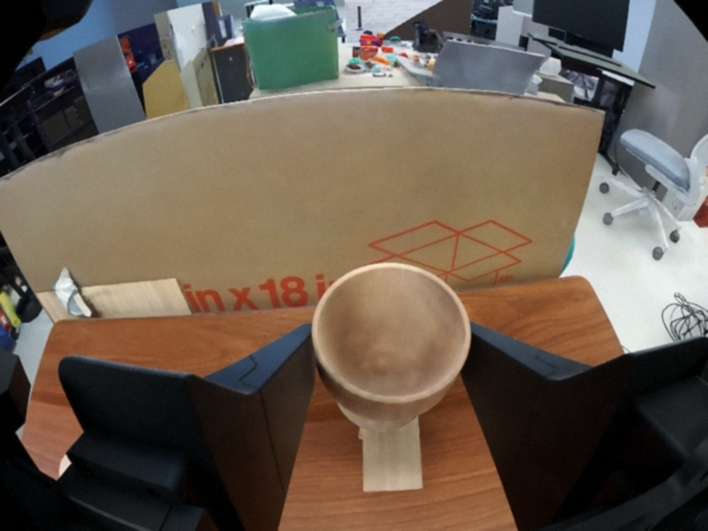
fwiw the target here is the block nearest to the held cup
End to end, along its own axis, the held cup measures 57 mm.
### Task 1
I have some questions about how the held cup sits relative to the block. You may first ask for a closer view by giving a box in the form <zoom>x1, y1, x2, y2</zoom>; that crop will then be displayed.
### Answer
<zoom>230, 231, 530, 531</zoom>
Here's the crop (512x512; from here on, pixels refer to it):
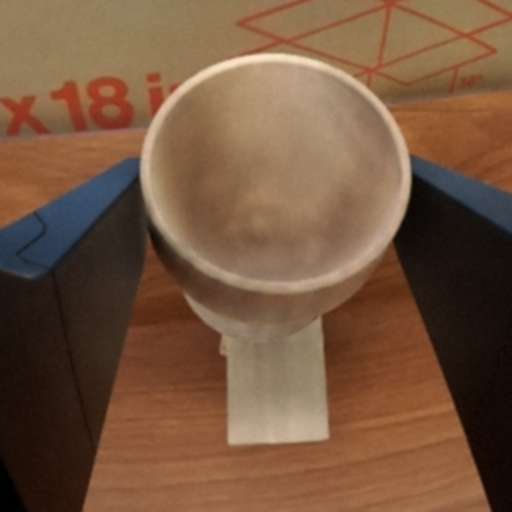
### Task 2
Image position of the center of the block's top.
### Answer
(273, 299)
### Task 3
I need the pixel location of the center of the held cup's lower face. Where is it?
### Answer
(258, 264)
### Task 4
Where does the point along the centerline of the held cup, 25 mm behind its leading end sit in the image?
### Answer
(264, 229)
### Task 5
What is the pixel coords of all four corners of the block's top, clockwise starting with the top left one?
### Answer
(224, 174), (309, 171), (330, 439), (226, 445)
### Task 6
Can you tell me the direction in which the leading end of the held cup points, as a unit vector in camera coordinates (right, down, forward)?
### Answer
[0.02, 0.63, 0.78]
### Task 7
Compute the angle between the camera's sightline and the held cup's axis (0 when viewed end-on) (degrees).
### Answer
18
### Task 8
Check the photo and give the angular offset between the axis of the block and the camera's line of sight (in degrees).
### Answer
16
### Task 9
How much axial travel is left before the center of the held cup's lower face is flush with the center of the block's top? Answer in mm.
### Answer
31.7 mm
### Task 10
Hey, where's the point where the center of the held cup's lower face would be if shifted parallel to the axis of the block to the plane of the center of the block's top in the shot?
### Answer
(253, 297)
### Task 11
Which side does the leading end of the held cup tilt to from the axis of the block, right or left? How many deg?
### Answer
1° left
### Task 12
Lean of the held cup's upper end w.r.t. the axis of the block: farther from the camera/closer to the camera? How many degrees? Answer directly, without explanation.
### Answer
1° closer
